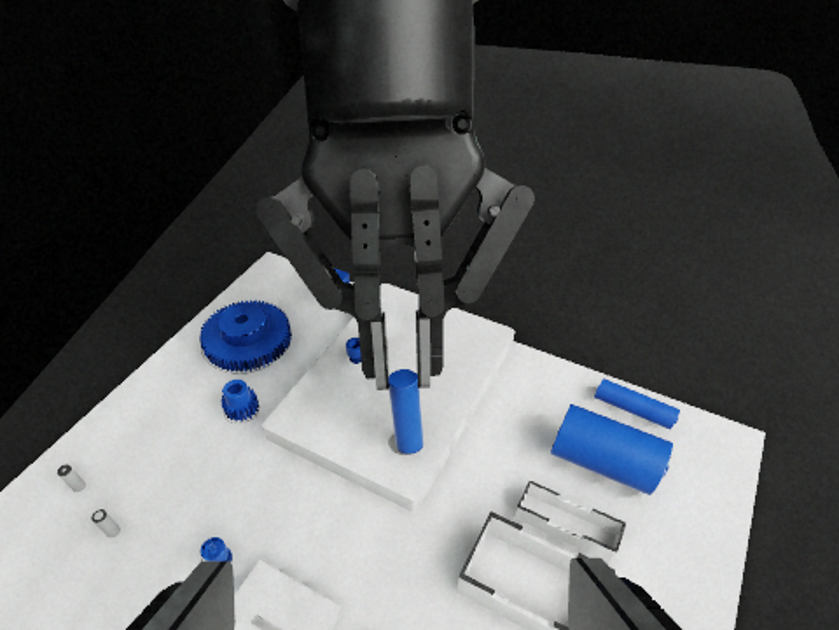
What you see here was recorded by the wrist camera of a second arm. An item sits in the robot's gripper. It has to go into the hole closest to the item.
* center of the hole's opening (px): (403, 442)
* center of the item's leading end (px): (409, 444)
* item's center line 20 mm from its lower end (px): (407, 419)
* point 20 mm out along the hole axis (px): (403, 422)
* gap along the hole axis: 4.9 mm
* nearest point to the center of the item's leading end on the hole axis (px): (403, 437)
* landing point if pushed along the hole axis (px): (409, 449)
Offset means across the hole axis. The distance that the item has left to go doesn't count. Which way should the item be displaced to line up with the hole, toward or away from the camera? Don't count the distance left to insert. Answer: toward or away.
away
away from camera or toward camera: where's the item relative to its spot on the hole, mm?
toward camera, 4.9 mm
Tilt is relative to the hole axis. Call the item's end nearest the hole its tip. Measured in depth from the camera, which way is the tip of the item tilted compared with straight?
Toward the camera
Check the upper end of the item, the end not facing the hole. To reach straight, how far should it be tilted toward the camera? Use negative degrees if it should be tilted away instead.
11.5°
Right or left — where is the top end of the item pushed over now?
It is pushed over to the left.
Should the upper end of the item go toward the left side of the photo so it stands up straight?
No
